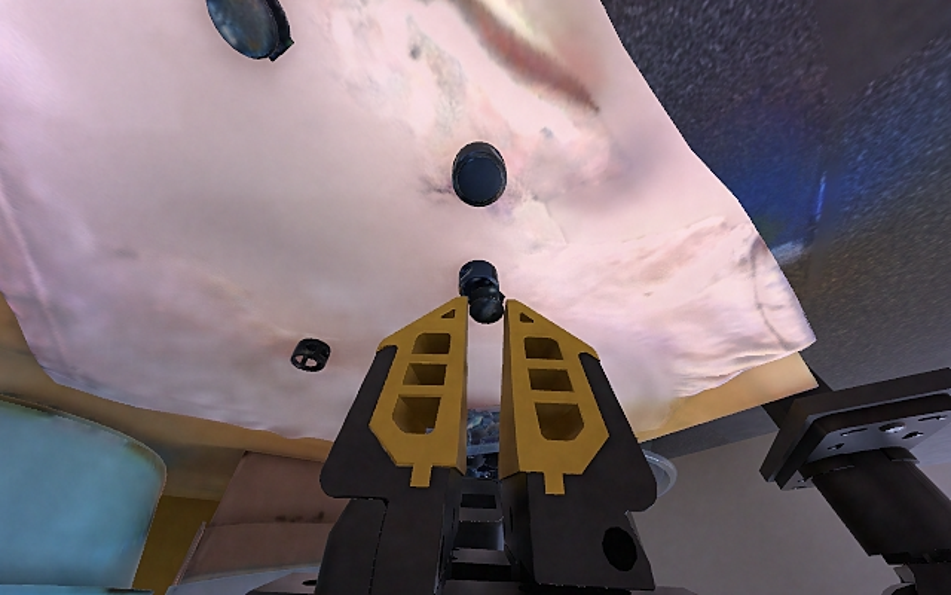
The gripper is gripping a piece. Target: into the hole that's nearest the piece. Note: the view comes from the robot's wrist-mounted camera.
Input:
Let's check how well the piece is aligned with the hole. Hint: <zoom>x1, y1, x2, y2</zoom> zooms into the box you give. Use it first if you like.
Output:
<zoom>410, 210, 560, 360</zoom>
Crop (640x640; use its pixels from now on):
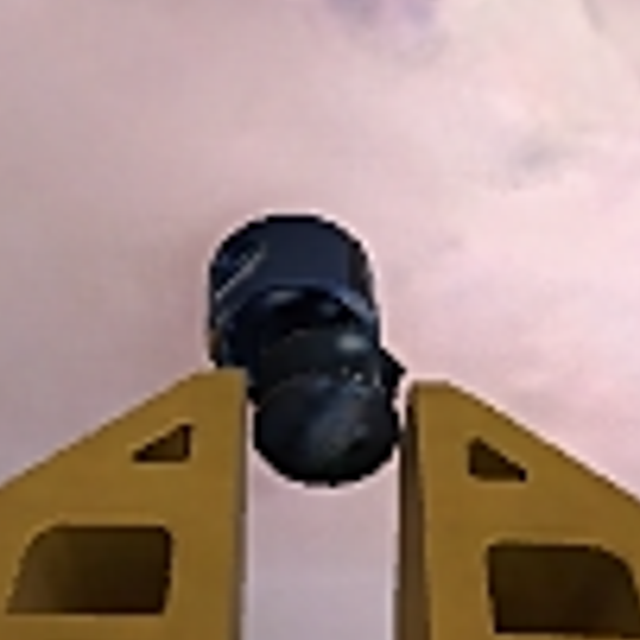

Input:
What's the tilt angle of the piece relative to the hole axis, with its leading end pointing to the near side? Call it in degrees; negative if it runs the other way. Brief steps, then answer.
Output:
If it were straight, the piece would be seen about 44° from end-on
It's seen about 41° from end-on
Its tail end leans 44 - 41 = 3° to the near side, so its leading end points to the far side
=> -3

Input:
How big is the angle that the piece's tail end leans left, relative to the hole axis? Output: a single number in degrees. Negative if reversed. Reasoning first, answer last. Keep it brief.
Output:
Leading end at (326, 380)
10 mm back along its center line: (326, 457)
If it were straight, that would be at (333, 461)
The difference has a component of 6.5 px left
At about 11.64 px/mm, that's 6.5 / 11.64 = 0.6 mm
Its tail end leans asin(0.6 / 10) = 3° that way, so its leading end points right
=> 3

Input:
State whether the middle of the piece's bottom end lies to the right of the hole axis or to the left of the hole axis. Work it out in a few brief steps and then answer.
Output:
Leading end at (326, 380), hole at (293, 346)
Gap along the axis ≈ 3.2 mm
Pushed straight in, it lands at (324, 357)
Its miss has a component of 30.3 px right
Scale that way ≈ 10.71 px/mm
Offset = 30.3 / 10.71 = 2.8 mm
=> right

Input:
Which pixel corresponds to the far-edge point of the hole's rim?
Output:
(297, 397)

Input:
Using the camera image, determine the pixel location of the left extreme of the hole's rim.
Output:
(221, 351)

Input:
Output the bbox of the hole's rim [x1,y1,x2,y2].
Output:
[222, 291, 365, 396]

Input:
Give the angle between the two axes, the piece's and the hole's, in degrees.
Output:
4 deg
